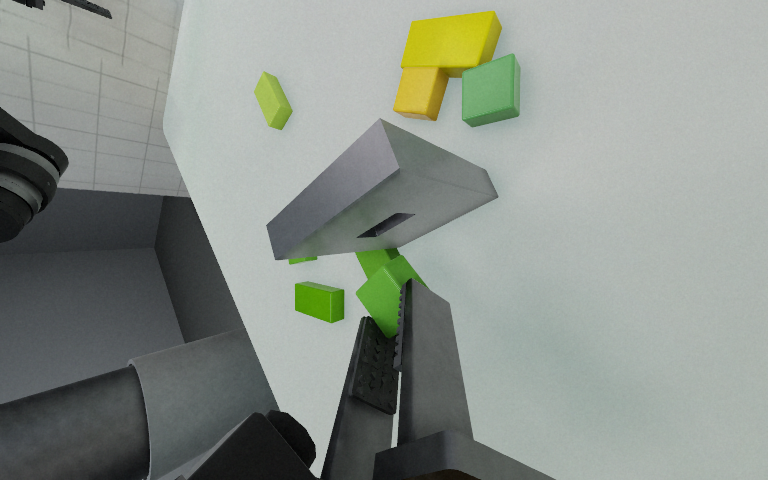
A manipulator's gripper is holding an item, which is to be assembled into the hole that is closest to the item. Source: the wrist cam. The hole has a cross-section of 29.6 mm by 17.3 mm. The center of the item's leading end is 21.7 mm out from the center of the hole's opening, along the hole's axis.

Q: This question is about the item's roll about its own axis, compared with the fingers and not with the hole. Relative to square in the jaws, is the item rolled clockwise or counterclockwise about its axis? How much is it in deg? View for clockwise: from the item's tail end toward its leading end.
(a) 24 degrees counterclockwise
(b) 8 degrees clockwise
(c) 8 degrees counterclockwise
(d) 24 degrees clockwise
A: c
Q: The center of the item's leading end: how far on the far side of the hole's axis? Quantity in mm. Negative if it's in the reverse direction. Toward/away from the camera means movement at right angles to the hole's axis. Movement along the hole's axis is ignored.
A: 2
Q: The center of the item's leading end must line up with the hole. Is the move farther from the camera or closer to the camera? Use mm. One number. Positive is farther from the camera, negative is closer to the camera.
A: -2
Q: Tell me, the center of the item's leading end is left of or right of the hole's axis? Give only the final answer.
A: left
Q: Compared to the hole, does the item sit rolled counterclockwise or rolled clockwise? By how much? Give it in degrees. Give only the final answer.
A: counterclockwise, 7 degrees
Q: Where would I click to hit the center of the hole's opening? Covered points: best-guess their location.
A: (385, 226)
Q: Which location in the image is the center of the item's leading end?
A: (377, 273)
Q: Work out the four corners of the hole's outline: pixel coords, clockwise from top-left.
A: (355, 238), (396, 212), (416, 214), (376, 236)
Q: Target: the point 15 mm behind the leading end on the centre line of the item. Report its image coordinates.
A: (395, 297)
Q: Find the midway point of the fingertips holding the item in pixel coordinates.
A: (402, 312)
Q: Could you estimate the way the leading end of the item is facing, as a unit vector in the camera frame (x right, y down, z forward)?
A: [-0.60, -0.77, 0.20]
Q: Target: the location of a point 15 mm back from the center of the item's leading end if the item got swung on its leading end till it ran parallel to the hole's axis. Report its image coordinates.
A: (387, 302)
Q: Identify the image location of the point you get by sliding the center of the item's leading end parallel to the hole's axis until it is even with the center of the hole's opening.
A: (364, 234)
